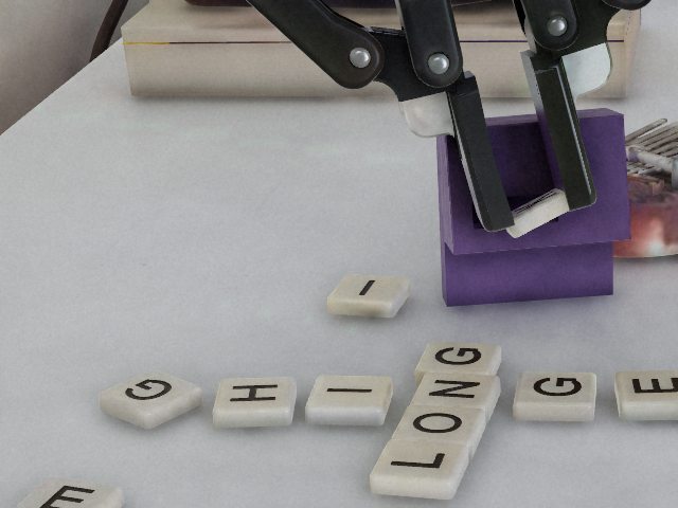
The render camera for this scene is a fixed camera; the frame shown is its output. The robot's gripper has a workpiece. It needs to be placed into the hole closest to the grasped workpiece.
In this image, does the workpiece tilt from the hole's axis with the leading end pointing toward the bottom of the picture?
yes
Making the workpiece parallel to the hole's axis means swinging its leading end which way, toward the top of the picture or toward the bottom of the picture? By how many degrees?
up, 3°
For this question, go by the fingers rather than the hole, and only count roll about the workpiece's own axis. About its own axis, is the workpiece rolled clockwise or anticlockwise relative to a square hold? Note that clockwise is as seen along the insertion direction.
anticlockwise
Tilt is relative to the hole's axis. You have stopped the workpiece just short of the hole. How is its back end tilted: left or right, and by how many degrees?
Left, 2°
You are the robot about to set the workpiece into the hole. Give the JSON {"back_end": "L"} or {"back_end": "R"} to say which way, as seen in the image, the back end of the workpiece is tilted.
{"back_end": "L"}
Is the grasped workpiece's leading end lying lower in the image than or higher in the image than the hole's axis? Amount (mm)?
higher, 1 mm
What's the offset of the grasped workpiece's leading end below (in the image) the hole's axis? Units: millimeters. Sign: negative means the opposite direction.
-1
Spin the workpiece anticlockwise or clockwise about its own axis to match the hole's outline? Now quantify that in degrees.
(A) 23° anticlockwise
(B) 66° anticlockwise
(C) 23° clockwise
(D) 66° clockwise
C
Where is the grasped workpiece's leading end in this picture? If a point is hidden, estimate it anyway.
x=536, y=207
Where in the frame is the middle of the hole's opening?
x=515, y=211
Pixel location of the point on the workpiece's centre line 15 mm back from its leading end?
x=542, y=211
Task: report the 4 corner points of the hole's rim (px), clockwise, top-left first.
x=471, y=199, x=556, y=192, x=558, y=222, x=473, y=229
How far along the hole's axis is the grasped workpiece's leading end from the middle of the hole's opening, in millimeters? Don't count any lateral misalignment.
Hard to tell when looking along the axis: roughly 0 to 14 mm. A look from the side would help.
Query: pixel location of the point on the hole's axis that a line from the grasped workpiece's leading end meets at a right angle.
x=516, y=212
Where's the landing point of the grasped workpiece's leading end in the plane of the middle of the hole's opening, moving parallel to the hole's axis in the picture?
x=535, y=206
